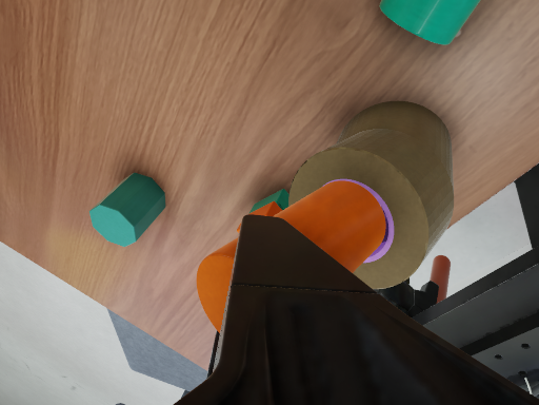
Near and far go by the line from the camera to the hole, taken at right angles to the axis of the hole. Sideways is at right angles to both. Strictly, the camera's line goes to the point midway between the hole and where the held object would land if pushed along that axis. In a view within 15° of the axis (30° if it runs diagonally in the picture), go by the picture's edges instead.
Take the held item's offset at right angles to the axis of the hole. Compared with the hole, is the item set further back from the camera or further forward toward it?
Further forward

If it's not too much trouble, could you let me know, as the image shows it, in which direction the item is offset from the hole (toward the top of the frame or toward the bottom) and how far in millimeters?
Toward the top of the frame, 1.6 mm

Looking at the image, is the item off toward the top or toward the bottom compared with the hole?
It's off toward the top of the image.

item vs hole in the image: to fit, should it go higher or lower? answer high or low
low
